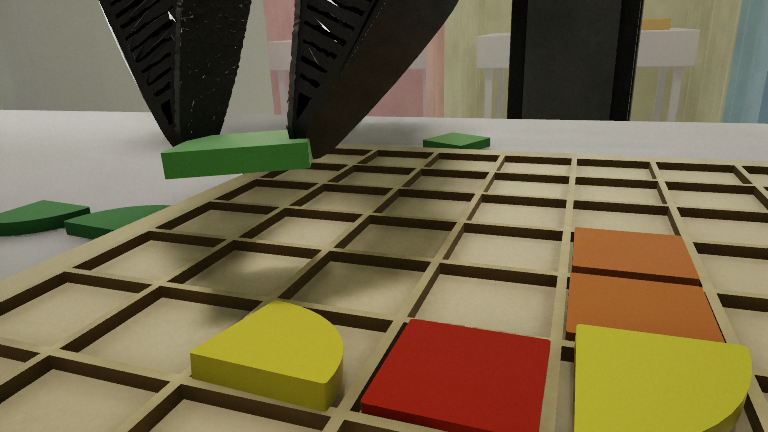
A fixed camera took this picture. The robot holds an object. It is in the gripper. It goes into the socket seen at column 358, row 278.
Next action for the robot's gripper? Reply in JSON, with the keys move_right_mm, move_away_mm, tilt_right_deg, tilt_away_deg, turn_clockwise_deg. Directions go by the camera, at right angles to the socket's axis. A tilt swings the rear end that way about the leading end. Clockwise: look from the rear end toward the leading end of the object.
{"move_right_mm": 21.7, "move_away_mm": 3.2, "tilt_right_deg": 1, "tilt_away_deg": -4, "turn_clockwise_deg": 24}

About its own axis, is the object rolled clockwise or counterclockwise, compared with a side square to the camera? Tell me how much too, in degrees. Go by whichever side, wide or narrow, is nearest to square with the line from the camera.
10 deg clockwise

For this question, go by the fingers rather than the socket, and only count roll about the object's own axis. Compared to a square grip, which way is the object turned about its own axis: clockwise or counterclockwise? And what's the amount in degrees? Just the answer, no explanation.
23 deg counterclockwise

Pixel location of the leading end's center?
(249, 162)

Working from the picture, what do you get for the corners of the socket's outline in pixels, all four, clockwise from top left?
(276, 298), (329, 250), (432, 261), (397, 316)

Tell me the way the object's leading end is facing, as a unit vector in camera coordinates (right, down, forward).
[0.06, 0.96, 0.26]

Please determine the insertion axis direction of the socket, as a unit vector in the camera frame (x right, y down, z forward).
[0.03, 0.94, 0.33]

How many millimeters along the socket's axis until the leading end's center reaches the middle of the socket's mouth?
30.6 mm

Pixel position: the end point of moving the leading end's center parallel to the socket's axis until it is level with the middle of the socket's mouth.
(264, 294)
